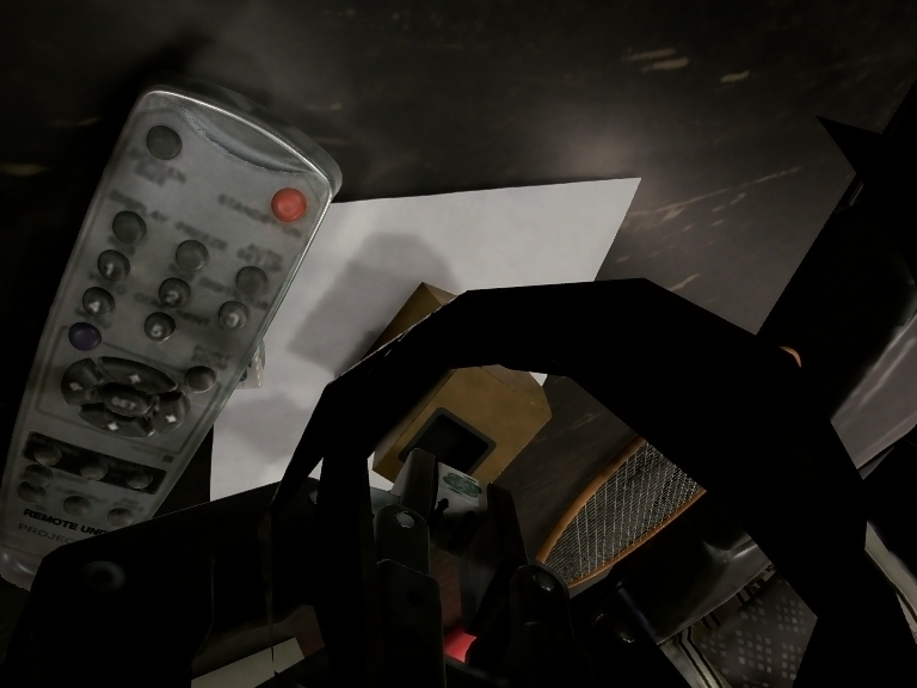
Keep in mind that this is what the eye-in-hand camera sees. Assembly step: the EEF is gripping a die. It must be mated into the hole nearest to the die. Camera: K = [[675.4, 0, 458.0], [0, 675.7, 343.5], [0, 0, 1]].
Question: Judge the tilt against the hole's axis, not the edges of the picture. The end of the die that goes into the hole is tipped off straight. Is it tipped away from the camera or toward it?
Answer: away
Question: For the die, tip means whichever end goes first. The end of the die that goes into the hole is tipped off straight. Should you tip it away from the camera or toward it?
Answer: toward
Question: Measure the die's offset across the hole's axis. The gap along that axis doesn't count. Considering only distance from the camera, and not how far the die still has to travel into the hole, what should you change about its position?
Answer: Move it farther from the camera
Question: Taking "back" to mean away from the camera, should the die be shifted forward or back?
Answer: back
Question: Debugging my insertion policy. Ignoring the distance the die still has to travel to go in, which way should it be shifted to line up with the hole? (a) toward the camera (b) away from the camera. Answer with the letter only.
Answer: b
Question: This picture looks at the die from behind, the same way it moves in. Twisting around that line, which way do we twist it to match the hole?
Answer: Clockwise.
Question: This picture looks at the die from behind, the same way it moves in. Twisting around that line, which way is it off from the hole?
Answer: Counterclockwise.
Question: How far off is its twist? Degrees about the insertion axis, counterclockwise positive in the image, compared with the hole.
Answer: +9.2
